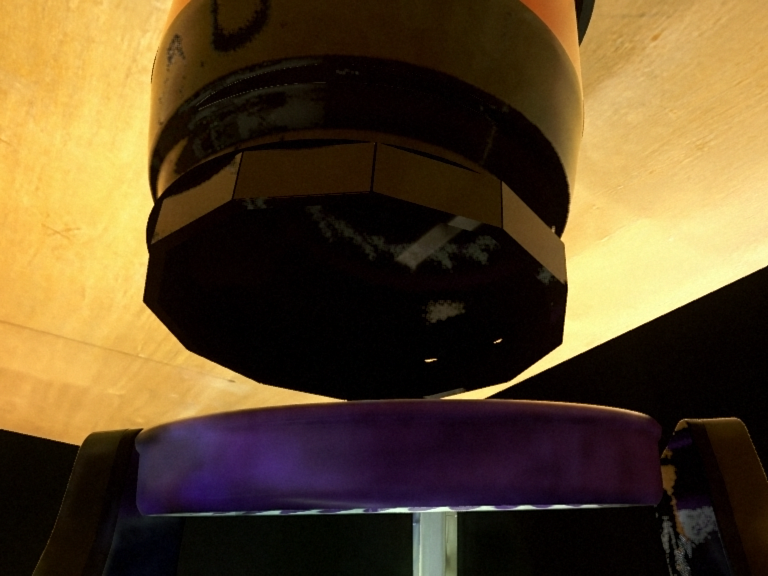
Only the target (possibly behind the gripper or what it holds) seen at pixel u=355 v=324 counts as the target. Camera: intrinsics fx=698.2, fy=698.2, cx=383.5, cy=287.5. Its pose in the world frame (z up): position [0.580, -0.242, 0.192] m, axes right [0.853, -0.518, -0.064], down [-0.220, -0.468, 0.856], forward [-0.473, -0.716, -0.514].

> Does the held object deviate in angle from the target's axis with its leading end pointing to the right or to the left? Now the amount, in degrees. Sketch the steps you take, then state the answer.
Leading end at (397, 438)
10 mm back along its center line: (399, 516)
If it were straight, that would be at (392, 514)
The difference has a component of 7.0 px to the right
At about 7.75 px/mm, that's 7.0 / 7.75 = 0.9 mm
Its tail end leans asin(0.9 / 10) = 5° that way, so its leading end points to the left
So: 5 degrees left
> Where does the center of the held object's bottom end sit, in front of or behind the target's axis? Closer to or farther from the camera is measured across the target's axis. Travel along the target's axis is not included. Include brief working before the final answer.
Leading end at (397, 438), target at (355, 324)
Gap along the axis ≈ 15.9 mm
Pushed straight on, it lands at (403, 333)
Its miss has a component of 6.0 px away from the viewer
Scale that way ≈ 3.19 px/mm
Offset = 6.0 / 3.19 = 1.9 mm
So: behind
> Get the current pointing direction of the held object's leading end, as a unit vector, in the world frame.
[0.04, 0.23, -0.97]
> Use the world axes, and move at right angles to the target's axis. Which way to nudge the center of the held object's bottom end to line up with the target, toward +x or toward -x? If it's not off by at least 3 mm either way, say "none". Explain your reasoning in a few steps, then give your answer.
Move to the right ≈ -7.0 mm, along [0.83, -0.55, 0.00]
Move away from the viewer ≈ -1.9 mm, along [-0.55, -0.83, 0.00]
x: -7.0 × 0.83 + -1.9 × -0.55 = -4.8 mm
So: -x
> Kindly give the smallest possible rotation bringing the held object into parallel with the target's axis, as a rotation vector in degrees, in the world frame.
[-13, 3, 0]
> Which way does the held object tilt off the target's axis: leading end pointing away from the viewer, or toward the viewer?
toward
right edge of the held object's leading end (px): (641, 434)
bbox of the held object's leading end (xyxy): [137, 398, 661, 458]
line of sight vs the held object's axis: 84 degrees
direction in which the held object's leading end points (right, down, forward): [-0.02, -0.95, 0.31]
